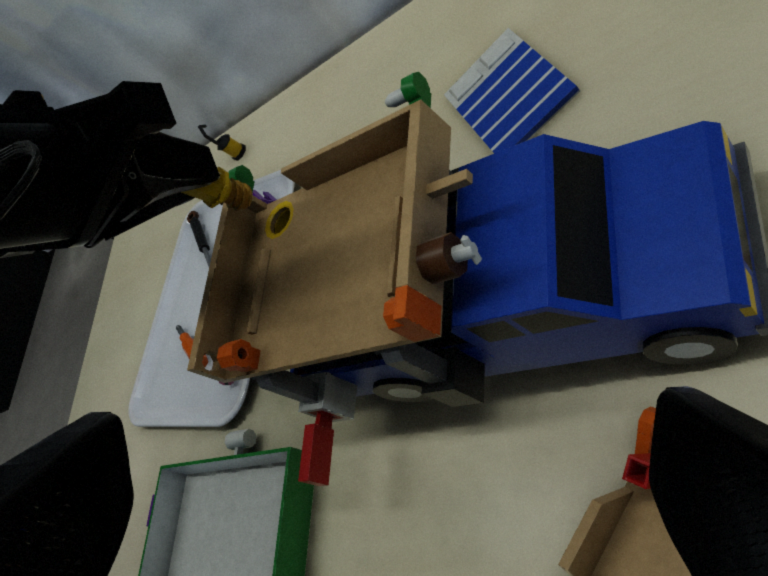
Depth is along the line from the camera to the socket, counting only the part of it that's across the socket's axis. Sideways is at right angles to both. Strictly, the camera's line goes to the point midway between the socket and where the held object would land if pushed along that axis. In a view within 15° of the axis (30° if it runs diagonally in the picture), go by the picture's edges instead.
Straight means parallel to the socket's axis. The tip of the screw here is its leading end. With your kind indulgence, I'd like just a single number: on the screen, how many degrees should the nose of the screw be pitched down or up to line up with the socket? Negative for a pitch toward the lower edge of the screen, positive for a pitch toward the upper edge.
-8°
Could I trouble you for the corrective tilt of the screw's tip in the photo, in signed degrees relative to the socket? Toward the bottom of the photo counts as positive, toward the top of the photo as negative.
+8°
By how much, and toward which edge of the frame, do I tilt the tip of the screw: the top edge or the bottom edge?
8° toward the bottom edge
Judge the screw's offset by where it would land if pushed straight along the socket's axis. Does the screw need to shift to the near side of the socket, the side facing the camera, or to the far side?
near
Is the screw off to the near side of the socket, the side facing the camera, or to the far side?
far
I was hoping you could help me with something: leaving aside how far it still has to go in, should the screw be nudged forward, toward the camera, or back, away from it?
forward
